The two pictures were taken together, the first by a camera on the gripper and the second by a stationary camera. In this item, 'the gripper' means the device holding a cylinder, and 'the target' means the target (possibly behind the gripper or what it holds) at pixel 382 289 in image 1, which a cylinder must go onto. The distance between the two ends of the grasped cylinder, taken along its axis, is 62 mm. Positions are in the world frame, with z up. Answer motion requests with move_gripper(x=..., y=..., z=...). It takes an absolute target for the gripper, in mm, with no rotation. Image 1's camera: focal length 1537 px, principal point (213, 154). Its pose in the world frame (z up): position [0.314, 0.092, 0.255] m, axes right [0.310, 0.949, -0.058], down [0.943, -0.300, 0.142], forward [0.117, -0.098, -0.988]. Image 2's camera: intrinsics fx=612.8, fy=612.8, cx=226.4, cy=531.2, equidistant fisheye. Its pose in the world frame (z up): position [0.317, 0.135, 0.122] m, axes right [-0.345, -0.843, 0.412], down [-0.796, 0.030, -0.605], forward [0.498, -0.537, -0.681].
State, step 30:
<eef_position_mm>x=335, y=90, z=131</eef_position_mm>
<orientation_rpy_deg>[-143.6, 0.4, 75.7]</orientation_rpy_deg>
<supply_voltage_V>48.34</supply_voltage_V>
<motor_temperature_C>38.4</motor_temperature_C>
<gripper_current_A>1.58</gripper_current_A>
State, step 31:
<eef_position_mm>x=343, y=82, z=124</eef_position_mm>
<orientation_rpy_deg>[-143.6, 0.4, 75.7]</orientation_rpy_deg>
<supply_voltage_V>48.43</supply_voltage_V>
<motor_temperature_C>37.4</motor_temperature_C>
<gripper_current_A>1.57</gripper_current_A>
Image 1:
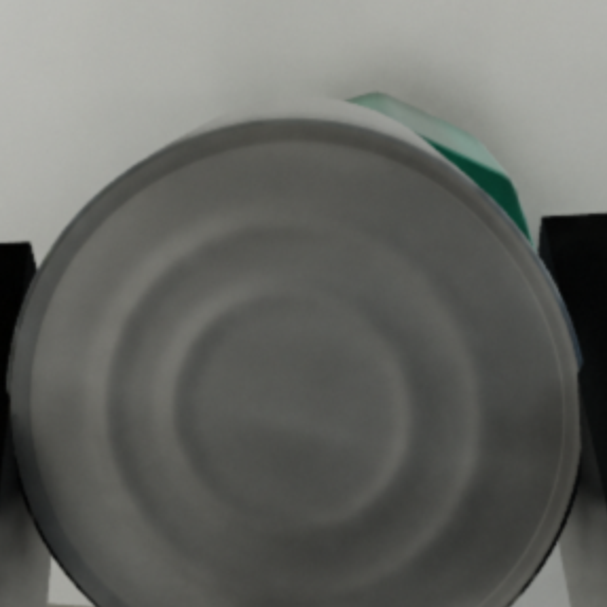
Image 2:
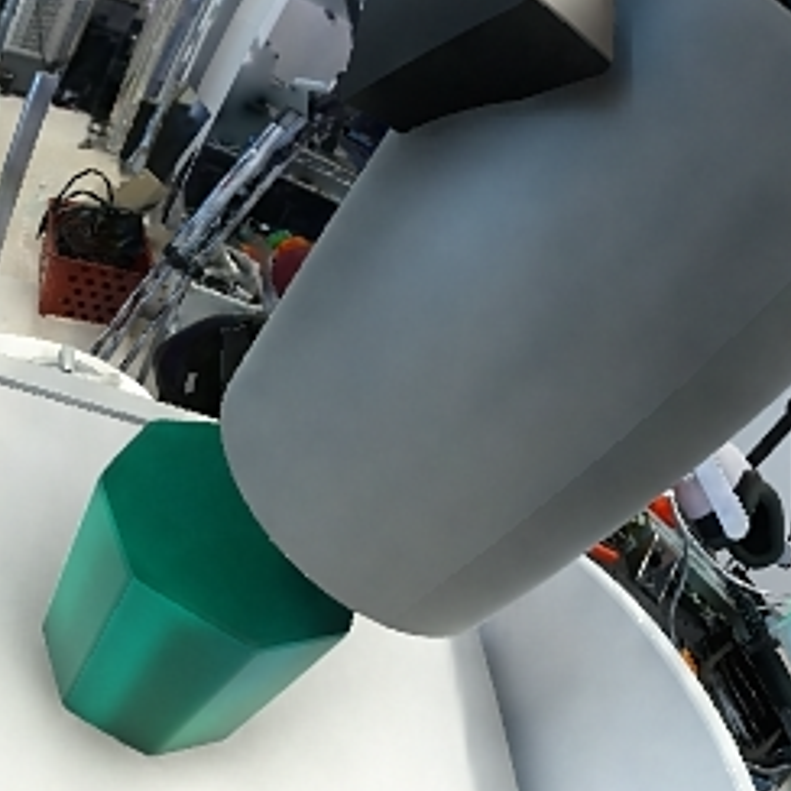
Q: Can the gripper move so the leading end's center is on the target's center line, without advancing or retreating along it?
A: move_gripper(x=350, y=90, z=124)

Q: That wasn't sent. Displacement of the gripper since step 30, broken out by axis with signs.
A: x=8, y=-8, z=-7

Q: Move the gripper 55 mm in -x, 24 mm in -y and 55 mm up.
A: move_gripper(x=288, y=58, z=179)
